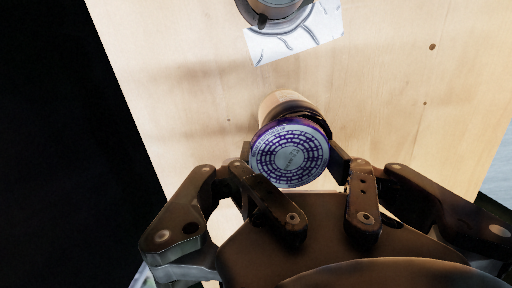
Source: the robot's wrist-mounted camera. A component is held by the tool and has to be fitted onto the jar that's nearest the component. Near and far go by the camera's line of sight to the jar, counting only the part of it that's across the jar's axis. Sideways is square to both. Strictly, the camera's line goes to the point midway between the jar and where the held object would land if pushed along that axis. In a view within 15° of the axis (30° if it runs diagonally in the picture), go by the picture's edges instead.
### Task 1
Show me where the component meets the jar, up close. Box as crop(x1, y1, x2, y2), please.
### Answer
crop(190, 70, 340, 220)
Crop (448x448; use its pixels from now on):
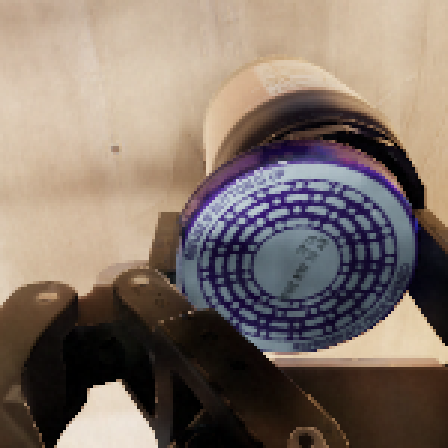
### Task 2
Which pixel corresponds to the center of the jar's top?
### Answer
(329, 227)
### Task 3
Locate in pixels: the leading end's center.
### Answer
(292, 248)
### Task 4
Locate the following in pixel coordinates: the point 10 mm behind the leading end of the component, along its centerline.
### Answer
(297, 269)
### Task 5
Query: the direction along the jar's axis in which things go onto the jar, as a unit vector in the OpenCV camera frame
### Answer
[0.00, -0.41, 0.91]
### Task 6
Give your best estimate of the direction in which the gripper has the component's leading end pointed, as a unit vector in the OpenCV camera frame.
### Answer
[0.00, -0.52, 0.85]
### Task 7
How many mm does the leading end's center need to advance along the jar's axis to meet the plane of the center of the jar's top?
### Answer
12 mm
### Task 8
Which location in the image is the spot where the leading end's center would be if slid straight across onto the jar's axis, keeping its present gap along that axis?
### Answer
(338, 244)
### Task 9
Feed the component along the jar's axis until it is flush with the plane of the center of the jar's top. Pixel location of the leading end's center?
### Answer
(285, 230)
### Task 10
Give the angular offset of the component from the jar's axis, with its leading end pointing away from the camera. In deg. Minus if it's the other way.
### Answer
-7
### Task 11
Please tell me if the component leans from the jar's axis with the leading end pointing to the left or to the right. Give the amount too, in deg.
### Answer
3° right
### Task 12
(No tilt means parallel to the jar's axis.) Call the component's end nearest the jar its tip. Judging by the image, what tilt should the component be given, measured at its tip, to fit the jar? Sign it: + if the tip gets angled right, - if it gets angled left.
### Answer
-3°
